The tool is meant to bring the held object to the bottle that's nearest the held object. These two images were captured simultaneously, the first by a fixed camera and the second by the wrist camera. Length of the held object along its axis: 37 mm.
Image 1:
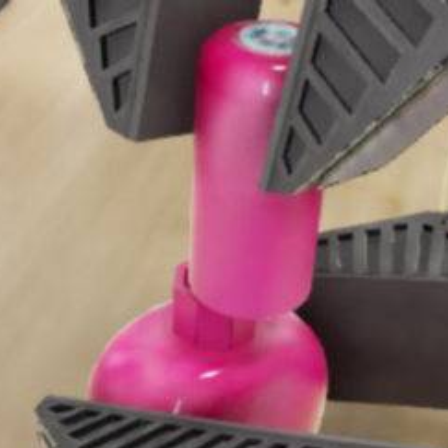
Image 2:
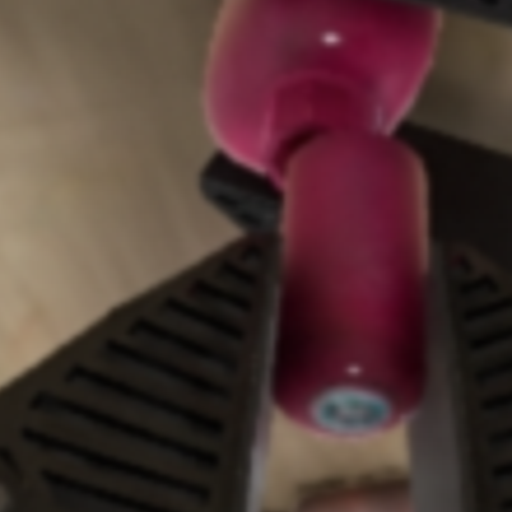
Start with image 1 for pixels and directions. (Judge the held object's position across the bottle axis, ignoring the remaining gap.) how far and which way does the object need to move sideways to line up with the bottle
4.8 mm left
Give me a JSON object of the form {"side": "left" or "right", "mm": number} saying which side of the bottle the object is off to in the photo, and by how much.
{"side": "right", "mm": 4.8}
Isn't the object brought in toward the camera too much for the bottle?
Yes
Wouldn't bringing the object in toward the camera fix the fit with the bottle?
No
